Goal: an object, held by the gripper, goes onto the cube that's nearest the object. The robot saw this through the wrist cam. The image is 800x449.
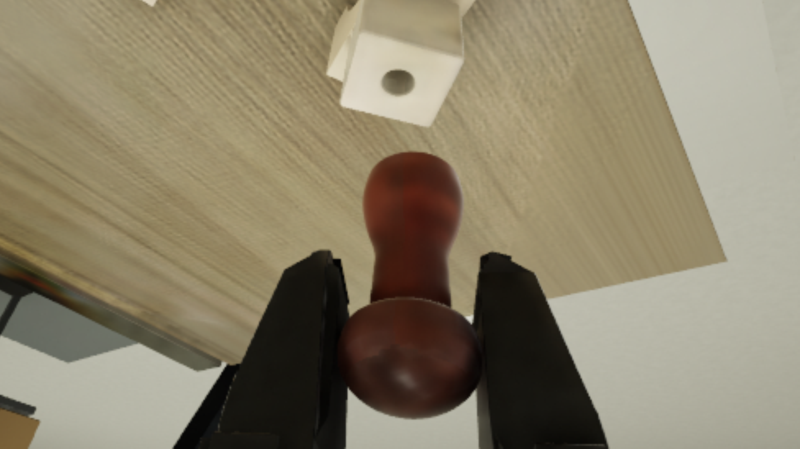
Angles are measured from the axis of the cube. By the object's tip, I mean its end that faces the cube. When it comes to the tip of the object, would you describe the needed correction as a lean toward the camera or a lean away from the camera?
Toward
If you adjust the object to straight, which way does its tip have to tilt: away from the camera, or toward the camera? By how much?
Toward the camera, 6 degrees
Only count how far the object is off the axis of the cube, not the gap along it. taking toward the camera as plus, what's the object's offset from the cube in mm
-5.3 mm
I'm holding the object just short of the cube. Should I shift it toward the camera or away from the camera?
I should shift it toward the camera.
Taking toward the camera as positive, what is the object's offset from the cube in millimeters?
-5.3 mm
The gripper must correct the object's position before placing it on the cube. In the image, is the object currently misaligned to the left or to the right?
To the right
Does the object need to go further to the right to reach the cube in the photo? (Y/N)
N
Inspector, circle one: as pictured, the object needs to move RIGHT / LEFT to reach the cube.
Left
